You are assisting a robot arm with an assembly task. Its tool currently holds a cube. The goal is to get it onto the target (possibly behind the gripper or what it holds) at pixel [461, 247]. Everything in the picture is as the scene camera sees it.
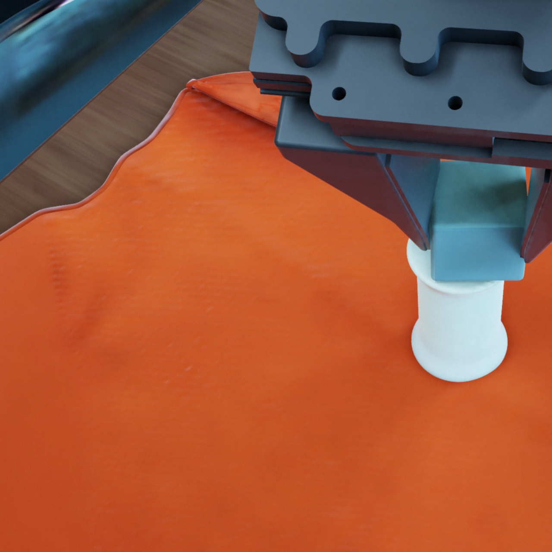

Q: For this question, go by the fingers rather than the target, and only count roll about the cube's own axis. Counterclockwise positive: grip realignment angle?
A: -9°
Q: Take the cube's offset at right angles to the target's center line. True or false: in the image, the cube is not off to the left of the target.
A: True
